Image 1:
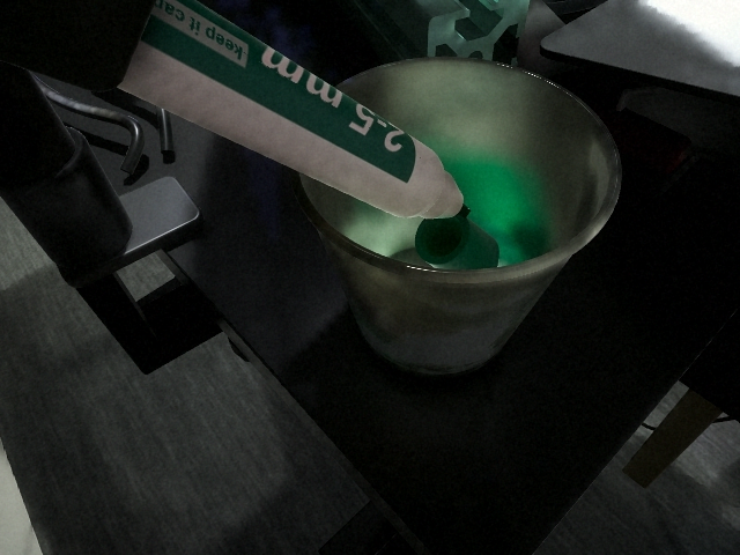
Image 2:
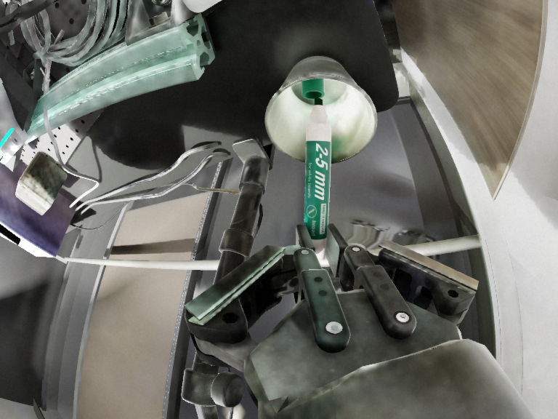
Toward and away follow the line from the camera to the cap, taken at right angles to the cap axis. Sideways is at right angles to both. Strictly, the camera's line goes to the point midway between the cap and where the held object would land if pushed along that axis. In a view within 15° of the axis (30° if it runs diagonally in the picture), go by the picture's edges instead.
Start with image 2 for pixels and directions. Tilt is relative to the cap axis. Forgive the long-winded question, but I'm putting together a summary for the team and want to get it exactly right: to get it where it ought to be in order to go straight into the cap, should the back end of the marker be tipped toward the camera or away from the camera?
Toward

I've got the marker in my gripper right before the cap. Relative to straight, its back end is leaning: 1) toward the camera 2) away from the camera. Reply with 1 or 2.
2

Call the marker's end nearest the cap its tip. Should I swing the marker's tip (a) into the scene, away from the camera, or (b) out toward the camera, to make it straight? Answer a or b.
a

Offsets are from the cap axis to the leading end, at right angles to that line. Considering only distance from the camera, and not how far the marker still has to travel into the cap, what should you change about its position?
Move it farther from the camera

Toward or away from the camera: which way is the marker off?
Toward the camera

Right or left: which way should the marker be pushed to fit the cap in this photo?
It should be pushed to the left.

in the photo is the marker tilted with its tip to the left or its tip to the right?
right
